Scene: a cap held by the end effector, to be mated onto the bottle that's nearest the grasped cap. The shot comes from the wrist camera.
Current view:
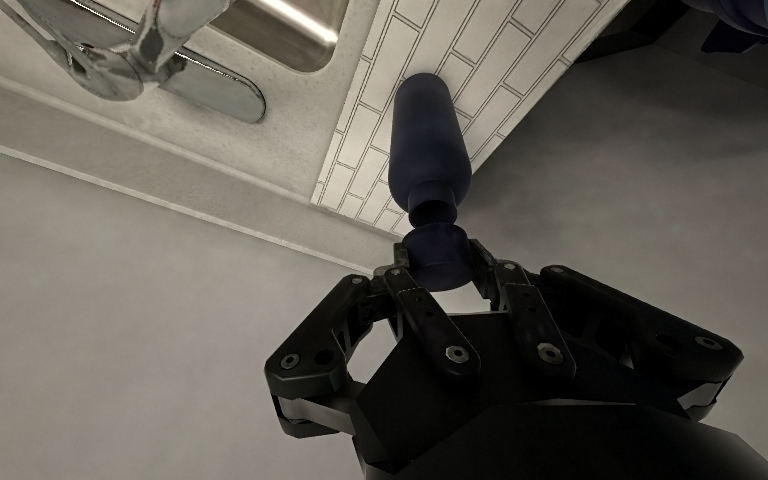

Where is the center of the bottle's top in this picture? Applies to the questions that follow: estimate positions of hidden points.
(432, 216)
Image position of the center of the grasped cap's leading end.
(433, 241)
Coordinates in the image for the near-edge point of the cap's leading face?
(432, 222)
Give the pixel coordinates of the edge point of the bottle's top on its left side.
(408, 219)
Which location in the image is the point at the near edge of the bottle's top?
(430, 197)
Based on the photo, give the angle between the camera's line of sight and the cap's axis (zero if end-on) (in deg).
59
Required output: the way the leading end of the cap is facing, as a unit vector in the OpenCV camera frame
[-0.04, -0.84, 0.54]
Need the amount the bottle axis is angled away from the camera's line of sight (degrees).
44
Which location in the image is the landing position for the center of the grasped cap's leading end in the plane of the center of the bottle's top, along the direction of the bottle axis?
(430, 208)
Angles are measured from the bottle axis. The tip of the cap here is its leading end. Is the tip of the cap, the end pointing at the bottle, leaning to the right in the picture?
No
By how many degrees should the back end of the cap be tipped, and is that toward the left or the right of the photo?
3°, toward the left.
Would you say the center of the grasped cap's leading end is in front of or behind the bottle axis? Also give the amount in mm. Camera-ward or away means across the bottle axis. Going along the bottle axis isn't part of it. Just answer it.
8.2 mm in front
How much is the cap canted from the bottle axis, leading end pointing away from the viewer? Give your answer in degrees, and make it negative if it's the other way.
-10
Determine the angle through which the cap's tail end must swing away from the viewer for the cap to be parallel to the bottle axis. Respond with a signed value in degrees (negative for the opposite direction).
-10
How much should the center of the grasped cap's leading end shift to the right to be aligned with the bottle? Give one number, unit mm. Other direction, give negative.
0.9
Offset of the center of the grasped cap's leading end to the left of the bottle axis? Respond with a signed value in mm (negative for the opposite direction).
0.9
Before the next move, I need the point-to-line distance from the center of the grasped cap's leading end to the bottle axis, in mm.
8.2
